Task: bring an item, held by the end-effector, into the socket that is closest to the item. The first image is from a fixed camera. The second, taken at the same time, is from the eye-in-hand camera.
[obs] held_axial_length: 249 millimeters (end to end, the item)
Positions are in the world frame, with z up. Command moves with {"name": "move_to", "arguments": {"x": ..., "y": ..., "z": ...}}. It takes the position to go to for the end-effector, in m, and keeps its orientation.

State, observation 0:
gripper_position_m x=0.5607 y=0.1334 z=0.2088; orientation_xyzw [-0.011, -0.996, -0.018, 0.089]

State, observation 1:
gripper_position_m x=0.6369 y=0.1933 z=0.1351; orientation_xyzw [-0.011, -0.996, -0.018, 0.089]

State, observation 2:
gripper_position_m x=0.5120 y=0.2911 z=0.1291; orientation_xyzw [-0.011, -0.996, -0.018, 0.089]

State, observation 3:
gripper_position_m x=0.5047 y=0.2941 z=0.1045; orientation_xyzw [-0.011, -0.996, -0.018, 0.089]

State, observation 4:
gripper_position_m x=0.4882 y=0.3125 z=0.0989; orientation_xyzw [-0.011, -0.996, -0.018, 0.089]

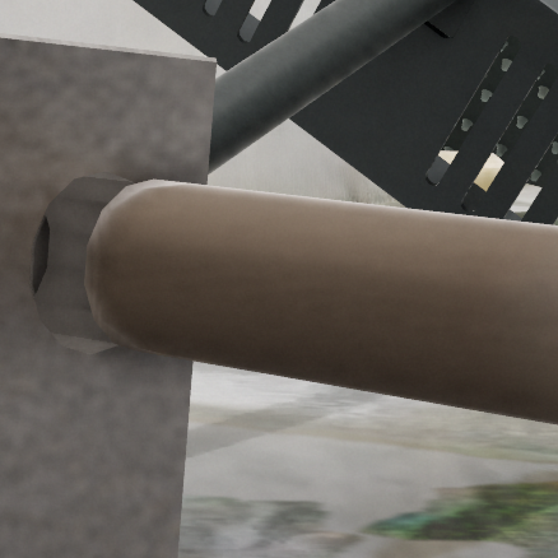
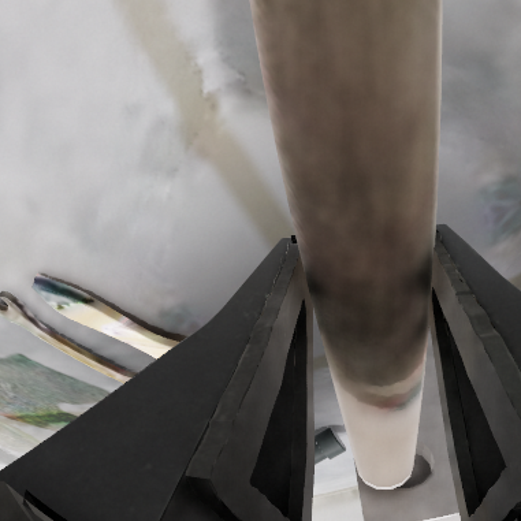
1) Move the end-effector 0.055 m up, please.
{"name": "move_to", "arguments": {"x": 0.4882, "y": 0.3125, "z": 0.1539}}
